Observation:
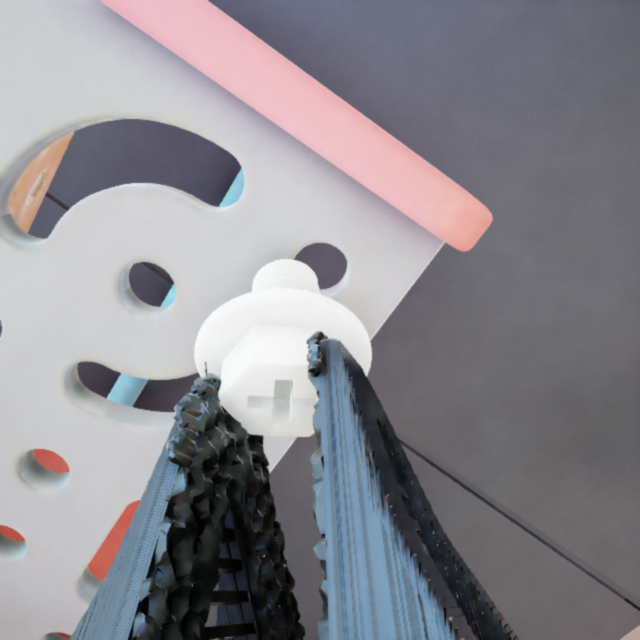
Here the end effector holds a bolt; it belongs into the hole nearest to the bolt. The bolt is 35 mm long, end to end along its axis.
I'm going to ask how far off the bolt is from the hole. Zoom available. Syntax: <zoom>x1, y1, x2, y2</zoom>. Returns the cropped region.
<zoom>160, 210, 440, 490</zoom>
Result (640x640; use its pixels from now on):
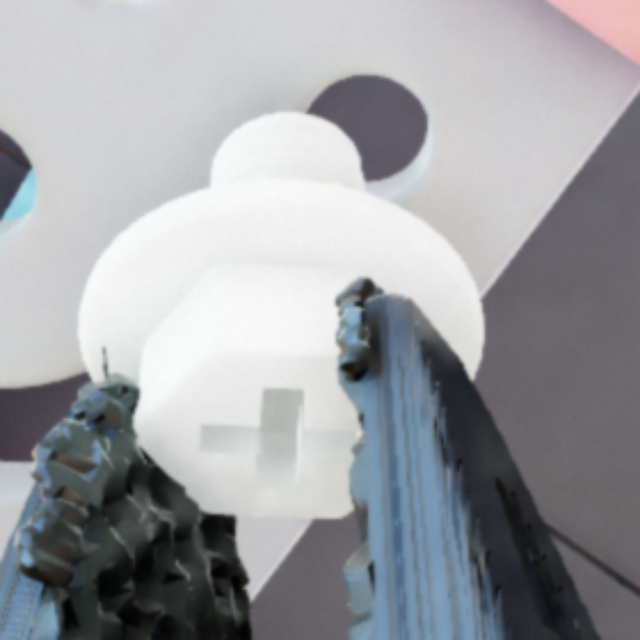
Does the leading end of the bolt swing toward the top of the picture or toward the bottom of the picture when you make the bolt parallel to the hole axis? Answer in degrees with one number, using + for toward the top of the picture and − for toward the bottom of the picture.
-22.2
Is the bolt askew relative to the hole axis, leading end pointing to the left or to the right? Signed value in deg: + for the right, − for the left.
-2.0
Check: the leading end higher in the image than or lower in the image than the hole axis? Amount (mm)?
3.0 mm higher
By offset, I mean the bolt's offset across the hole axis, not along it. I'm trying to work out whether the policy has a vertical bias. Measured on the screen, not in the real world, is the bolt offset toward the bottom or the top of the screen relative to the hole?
Top
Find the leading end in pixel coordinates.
(290,159)
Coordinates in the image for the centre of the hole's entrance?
(366,141)
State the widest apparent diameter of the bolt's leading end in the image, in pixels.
136
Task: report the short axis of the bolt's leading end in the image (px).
107
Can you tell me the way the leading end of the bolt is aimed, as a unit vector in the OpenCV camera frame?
[-0.03, -0.68, 0.74]
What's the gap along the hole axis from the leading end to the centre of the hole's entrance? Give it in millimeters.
Hard to tell from nearly end-on: roughly 9 to 24 mm. A side view would help.
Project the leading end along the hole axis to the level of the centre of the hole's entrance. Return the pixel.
(300,116)
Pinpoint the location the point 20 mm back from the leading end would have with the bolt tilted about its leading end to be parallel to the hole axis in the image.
(274,224)
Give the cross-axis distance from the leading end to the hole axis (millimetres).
8.1
